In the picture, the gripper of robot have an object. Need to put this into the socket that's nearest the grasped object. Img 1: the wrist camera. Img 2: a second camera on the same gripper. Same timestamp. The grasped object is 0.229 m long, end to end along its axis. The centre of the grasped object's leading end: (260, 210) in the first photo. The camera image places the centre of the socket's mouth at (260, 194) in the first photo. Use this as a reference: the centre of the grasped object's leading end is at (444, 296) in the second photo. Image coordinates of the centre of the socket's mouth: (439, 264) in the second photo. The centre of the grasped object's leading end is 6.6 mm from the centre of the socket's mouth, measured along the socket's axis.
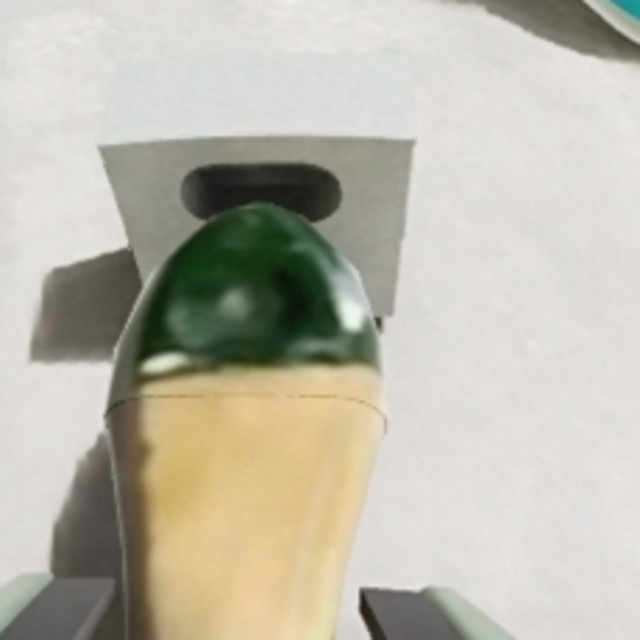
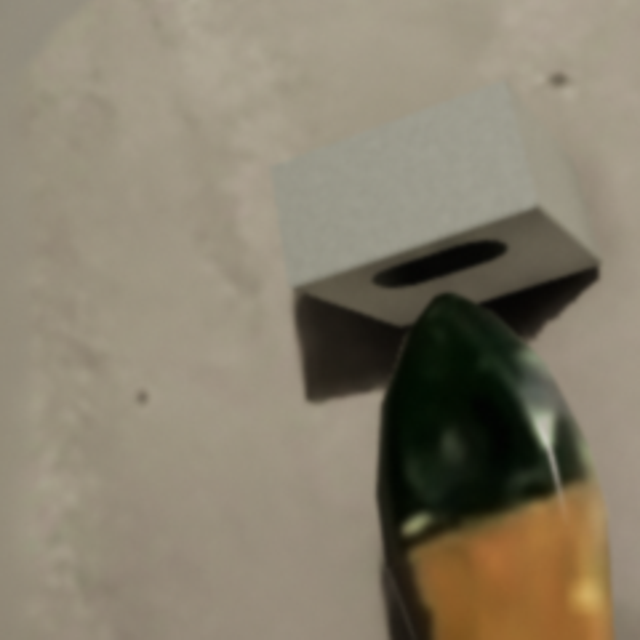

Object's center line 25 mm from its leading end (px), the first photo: (251, 328)
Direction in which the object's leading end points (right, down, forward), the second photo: [-0.20, -0.89, 0.42]
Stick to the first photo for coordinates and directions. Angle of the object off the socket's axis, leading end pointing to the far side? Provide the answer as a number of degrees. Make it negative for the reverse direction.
1
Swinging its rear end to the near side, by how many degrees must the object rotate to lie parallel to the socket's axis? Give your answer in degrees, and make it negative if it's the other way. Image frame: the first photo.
-1
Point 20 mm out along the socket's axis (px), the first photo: (254, 281)
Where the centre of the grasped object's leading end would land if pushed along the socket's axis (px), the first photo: (262, 183)
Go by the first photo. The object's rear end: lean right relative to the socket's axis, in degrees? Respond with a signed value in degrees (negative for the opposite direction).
0
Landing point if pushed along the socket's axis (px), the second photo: (437, 261)
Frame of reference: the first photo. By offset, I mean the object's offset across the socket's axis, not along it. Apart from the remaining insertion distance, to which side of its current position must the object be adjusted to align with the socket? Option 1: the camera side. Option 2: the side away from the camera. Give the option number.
2
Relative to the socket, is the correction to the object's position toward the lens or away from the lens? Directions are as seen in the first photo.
Away from the lens
